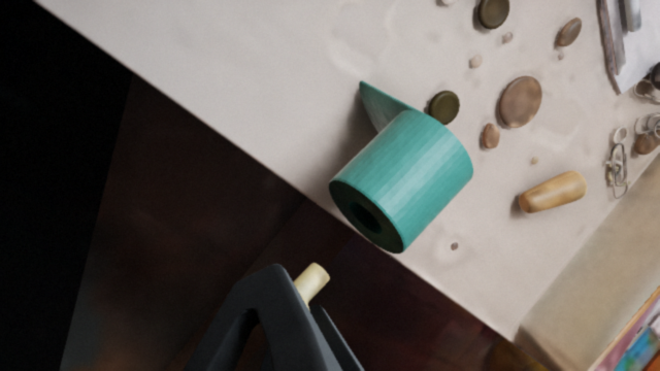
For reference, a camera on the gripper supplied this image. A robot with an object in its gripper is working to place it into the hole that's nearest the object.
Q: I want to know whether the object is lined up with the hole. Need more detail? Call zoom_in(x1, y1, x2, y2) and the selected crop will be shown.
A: zoom_in(290, 160, 450, 320)
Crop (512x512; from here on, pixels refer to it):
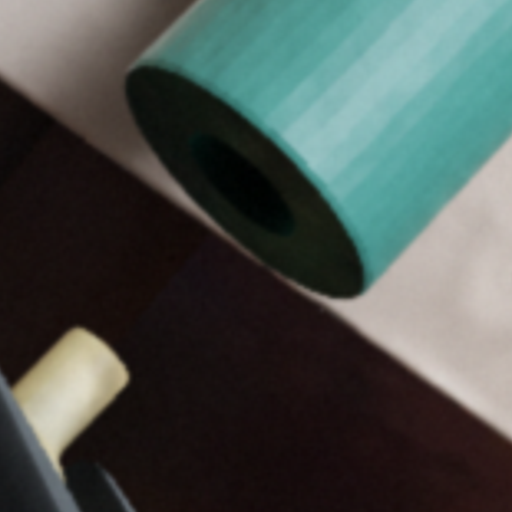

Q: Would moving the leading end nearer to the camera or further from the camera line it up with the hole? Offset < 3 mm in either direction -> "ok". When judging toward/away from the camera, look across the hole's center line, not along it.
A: nearer
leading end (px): x=103, y=351
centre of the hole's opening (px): x=241, y=184
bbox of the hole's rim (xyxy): [188, 132, 295, 236]
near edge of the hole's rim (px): x=257, y=168
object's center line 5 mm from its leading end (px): x=62, y=393
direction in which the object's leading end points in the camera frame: [0.68, -0.66, 0.33]
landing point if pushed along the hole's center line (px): x=244, y=207
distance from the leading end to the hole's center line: 0.43 cm
